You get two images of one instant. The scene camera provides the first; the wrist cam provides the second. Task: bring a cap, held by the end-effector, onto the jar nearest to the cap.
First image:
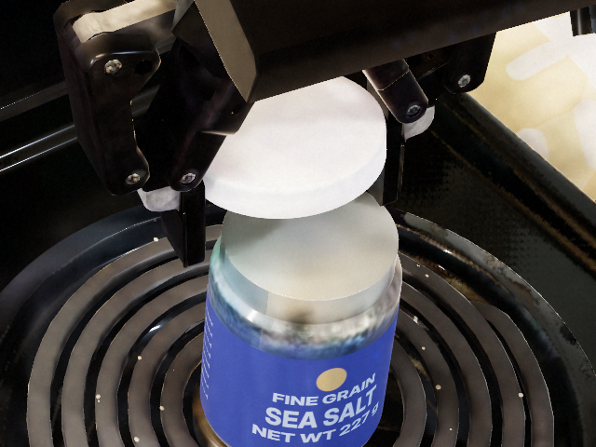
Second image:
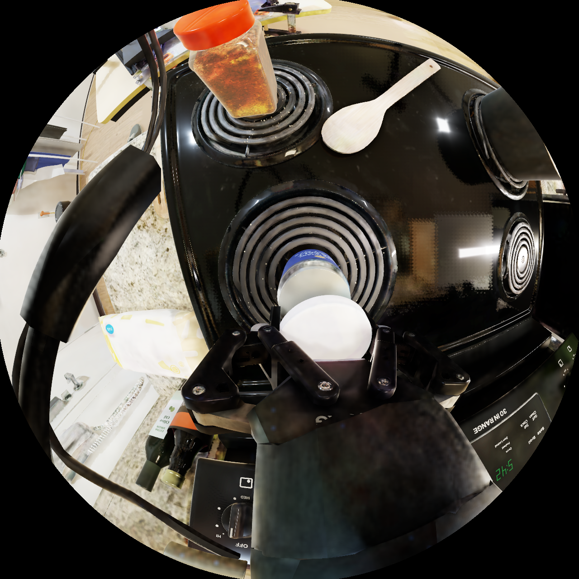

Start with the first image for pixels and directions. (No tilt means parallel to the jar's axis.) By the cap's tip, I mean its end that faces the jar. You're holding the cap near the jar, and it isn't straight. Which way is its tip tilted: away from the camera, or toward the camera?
toward

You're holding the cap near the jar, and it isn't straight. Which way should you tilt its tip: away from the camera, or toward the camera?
away

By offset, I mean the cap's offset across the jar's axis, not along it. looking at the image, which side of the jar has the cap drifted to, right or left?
left

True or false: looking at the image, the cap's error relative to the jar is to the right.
False

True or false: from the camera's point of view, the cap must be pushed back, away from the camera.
False

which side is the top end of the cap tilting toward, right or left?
left
